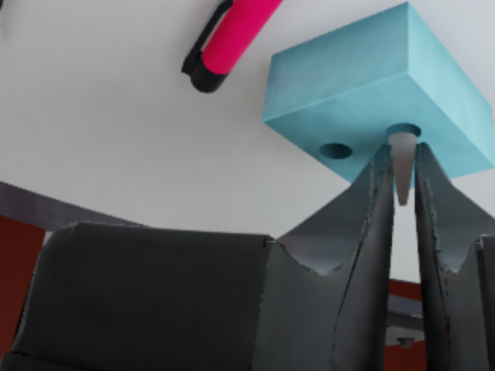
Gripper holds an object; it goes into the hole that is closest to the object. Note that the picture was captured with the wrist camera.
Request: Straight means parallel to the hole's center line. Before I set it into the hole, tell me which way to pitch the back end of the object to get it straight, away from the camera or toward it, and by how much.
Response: Toward the camera by 6°
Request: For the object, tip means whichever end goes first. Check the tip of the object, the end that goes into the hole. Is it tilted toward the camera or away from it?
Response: Toward the camera
